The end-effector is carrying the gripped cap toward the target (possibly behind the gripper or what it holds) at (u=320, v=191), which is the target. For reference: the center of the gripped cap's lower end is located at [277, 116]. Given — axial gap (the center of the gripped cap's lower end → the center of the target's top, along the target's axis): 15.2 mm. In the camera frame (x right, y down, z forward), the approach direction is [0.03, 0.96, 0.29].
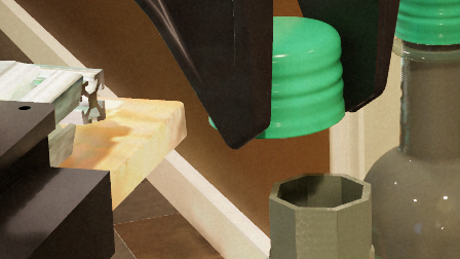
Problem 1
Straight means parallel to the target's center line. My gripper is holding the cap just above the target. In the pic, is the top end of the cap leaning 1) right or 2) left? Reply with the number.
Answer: 2
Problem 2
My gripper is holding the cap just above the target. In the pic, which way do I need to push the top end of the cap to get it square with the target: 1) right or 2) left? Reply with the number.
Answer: 1
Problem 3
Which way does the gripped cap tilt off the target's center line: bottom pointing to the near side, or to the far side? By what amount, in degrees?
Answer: Near side, 0.4°
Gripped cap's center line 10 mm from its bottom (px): [274, 65]
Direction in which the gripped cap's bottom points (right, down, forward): [0.05, 0.96, 0.28]
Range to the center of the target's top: 30.9 cm
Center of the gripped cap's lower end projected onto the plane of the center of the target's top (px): [279, 192]
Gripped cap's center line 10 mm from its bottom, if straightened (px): [275, 65]
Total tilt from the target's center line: 1.6°
